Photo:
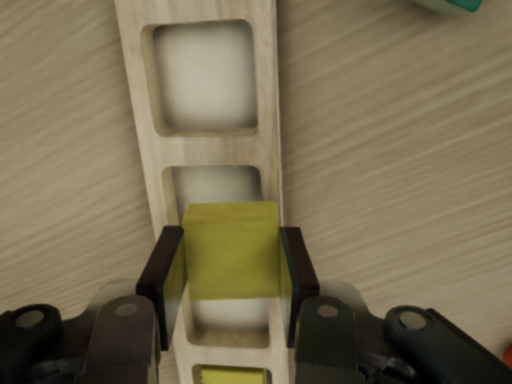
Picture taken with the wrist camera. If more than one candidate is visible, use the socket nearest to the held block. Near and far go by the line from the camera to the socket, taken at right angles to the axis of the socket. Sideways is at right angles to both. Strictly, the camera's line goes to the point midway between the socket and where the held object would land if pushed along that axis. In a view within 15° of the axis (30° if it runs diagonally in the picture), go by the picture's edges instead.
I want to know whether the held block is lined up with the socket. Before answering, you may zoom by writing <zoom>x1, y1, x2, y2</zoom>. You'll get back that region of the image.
<zoom>110, 30, 410, 330</zoom>
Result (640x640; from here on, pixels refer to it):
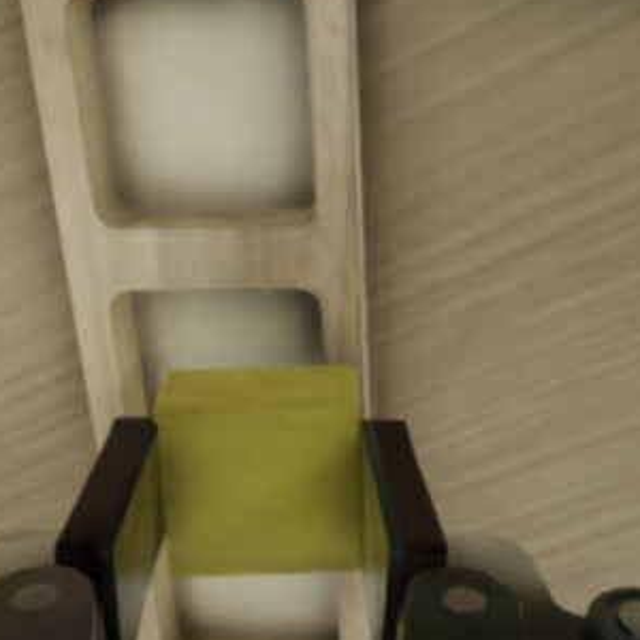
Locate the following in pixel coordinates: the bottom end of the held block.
[264, 446]
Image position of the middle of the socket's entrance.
[221, 388]
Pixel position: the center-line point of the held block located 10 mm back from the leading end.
[262, 475]
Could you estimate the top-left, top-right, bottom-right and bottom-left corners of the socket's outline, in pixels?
[106, 291], [321, 289], [330, 480], [134, 476]
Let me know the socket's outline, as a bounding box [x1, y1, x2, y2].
[106, 289, 330, 480]
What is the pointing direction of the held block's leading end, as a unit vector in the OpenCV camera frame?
[-0.02, -0.36, 0.93]
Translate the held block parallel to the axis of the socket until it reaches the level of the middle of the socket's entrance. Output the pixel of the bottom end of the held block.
[275, 415]
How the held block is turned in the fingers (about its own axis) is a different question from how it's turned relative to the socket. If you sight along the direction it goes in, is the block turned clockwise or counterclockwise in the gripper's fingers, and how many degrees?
Counterclockwise, 3 degrees
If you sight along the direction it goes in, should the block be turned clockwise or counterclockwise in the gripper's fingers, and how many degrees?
Clockwise, 3 degrees
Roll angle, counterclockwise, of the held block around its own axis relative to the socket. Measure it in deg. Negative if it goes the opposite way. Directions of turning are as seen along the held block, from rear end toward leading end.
-1
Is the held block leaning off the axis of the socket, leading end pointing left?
Yes
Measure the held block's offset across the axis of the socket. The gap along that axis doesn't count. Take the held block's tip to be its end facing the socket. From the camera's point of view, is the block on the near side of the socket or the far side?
The far side.
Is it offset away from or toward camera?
Away
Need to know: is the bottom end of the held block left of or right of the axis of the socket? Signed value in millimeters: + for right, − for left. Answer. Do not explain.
11
